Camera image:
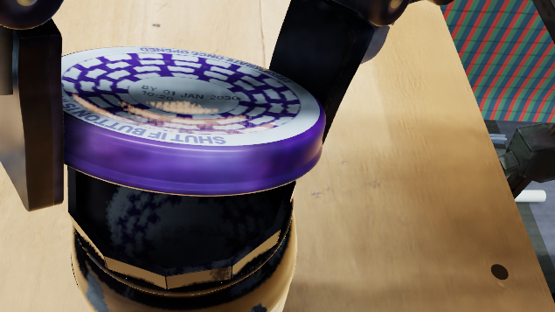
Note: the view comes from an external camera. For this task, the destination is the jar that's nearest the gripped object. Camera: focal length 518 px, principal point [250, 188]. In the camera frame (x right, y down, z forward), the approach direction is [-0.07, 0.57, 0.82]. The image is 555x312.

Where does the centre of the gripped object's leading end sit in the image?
[181, 124]
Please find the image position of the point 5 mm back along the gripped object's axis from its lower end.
[183, 104]
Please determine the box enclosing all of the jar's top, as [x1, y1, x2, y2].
[66, 91, 295, 275]
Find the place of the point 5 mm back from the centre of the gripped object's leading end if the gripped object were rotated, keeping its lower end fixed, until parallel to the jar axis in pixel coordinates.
[180, 109]
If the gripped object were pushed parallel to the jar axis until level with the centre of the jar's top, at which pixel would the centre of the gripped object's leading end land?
[184, 172]
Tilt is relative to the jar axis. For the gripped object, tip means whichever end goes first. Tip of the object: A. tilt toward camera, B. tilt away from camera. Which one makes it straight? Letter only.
B
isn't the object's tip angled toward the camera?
yes
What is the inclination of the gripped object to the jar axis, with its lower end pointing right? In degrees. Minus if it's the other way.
-7.9
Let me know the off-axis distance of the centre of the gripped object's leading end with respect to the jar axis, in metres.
0.0004
